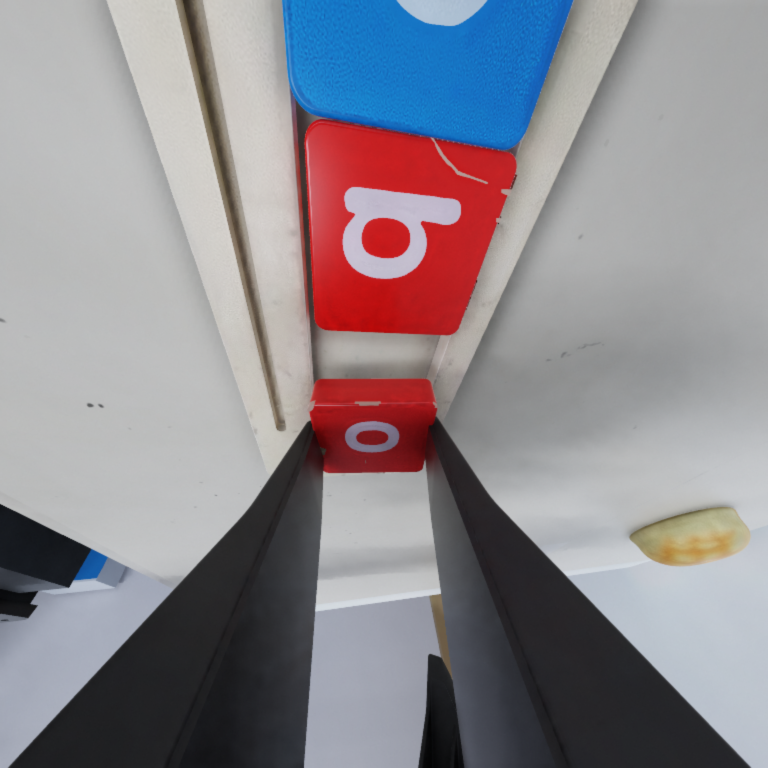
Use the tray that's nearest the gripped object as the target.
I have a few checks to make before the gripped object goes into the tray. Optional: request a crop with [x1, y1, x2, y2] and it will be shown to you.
[200, 90, 590, 480]
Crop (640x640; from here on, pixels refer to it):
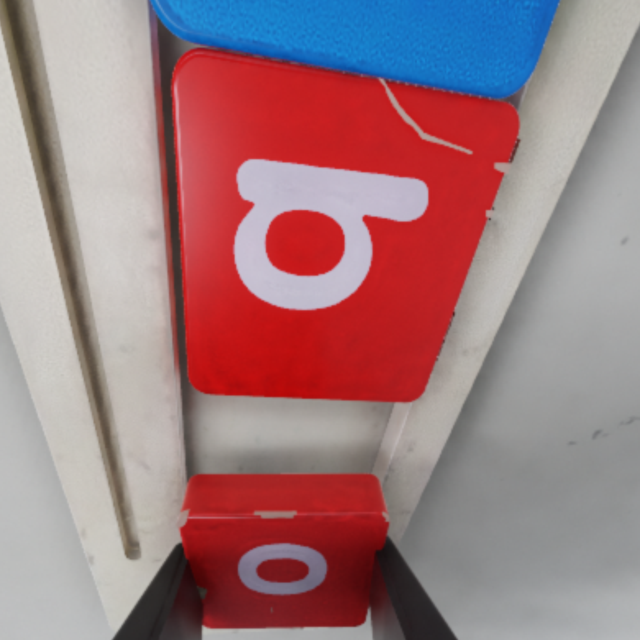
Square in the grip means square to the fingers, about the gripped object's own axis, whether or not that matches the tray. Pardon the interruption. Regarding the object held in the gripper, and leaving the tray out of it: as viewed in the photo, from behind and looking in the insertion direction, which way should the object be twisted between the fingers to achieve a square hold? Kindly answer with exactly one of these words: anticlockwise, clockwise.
anticlockwise
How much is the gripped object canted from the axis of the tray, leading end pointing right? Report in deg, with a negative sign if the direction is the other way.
5.0
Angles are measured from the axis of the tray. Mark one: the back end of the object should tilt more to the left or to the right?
right
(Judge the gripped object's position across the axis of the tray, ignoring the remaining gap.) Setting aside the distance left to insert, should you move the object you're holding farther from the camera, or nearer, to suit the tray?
Farther
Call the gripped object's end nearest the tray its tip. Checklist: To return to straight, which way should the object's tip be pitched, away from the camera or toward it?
The tip should be pitched 2.6° toward the camera.
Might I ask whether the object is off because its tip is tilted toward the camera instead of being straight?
No
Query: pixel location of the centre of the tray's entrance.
[278, 531]
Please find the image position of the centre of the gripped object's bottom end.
[283, 537]
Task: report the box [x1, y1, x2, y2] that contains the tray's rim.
[173, 362, 421, 625]
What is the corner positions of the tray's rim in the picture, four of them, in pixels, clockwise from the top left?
[173, 362], [421, 376], [332, 618], [193, 625]
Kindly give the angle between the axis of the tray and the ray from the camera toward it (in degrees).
51.0
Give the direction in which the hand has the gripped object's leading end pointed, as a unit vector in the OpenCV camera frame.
[-0.04, -0.67, 0.74]
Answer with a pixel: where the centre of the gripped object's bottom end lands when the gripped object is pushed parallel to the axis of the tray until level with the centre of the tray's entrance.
[282, 526]
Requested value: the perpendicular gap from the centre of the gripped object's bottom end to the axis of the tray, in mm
1.8
